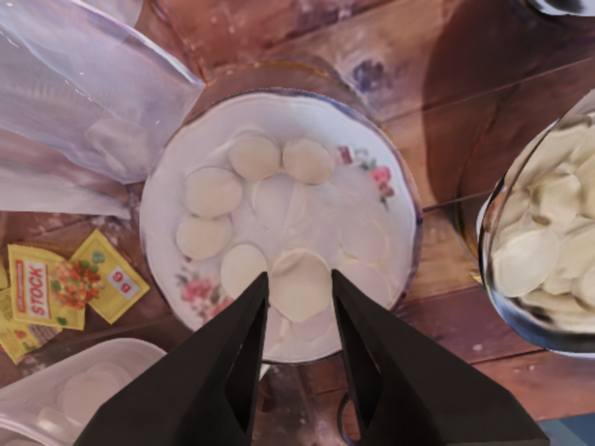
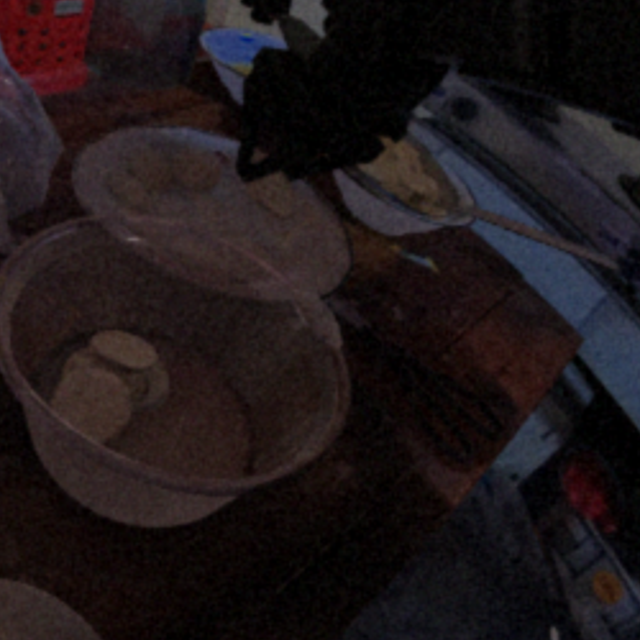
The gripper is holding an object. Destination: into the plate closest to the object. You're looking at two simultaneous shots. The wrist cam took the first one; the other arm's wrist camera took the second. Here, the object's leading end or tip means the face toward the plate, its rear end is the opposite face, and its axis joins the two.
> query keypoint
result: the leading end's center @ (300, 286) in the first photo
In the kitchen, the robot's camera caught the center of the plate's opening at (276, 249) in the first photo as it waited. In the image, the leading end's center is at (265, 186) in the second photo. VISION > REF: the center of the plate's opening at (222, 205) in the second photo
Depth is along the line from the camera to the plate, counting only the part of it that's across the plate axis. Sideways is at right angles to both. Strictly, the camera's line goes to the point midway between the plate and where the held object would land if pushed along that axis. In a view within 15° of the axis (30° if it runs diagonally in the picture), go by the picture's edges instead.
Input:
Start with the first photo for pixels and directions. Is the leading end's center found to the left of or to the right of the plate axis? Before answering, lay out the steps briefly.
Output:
Leading end at (300, 286), plate at (276, 249)
Gap along the axis ≈ 29.0 mm
Pushed straight in, it lands at (301, 268)
Its miss has a component of 28.8 px right
Scale that way ≈ 1.24 px/mm
Offset = 28.8 / 1.24 = 23.2 mm
Answer: Right
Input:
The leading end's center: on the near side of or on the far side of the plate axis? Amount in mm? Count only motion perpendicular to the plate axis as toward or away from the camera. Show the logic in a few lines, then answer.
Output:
The first photo: leading end at (300, 286), plate at (276, 249)
The second photo: leading end at (265, 186), plate at (222, 205)
Let g be the gap along the axis, d the offset away from the first photo's camera, and s the offset to the right in the first photo
s ≈ 23.1 mm
In the first photo it looks 13.2 mm out along the axis: 0.33 g + 0.92 d - 0.23 s = 13.2
In the second photo it looks 26.2 mm out along the axis: 0.86 g - 0.45 d + 0.25 s = 26.2
Solving: g = 28.9 mm, d = 9.8 mm
Answer: 9.8 mm to the far side
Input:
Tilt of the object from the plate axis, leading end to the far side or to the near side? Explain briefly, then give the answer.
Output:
If it were straight, the object would be seen about 28° from end-on
It's seen about 47° from end-on
Its rear end leans 47 - 28 = 19° to the far side, so its leading end points to the near side
Answer: Near side
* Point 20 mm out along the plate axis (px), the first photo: (272, 257)
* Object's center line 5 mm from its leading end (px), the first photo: (299, 292)
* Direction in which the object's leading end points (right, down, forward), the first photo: [0.06, -0.46, 0.89]
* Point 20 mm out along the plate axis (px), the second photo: (229, 184)
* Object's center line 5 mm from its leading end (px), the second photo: (268, 182)
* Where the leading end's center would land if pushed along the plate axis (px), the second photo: (254, 216)
